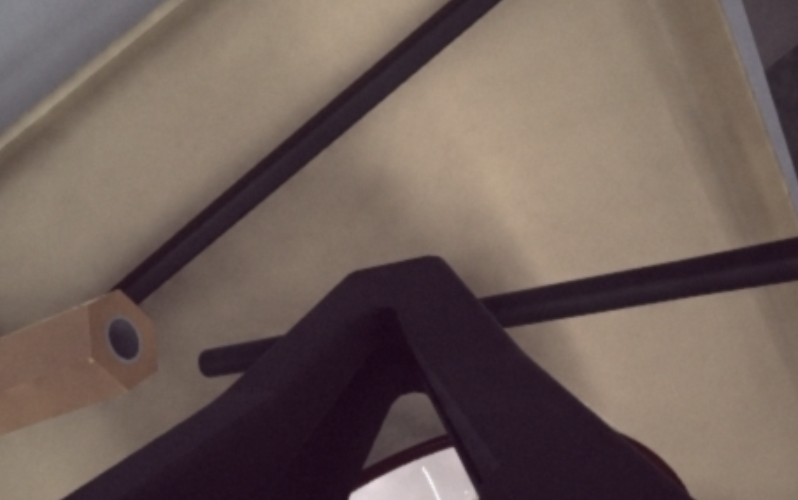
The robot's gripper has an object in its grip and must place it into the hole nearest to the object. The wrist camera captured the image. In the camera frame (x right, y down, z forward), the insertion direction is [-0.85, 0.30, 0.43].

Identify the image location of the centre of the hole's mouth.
[124, 339]

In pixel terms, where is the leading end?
[202, 364]

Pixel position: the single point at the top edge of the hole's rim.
[116, 319]

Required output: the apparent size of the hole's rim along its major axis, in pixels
43 px

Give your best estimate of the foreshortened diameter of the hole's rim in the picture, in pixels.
28 px

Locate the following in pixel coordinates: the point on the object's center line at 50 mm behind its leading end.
[541, 304]

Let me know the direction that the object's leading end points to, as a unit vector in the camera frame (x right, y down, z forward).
[-0.94, 0.18, 0.29]

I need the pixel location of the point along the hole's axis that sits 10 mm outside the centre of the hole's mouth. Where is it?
[172, 320]

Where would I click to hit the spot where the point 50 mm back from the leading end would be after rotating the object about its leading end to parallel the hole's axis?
[517, 256]

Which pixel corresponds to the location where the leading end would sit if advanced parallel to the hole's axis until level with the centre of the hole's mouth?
[129, 389]

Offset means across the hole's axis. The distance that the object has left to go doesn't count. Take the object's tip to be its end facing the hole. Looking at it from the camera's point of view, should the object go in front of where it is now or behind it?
behind

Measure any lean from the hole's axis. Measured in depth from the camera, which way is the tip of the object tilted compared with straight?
Toward the camera

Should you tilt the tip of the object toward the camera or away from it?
away
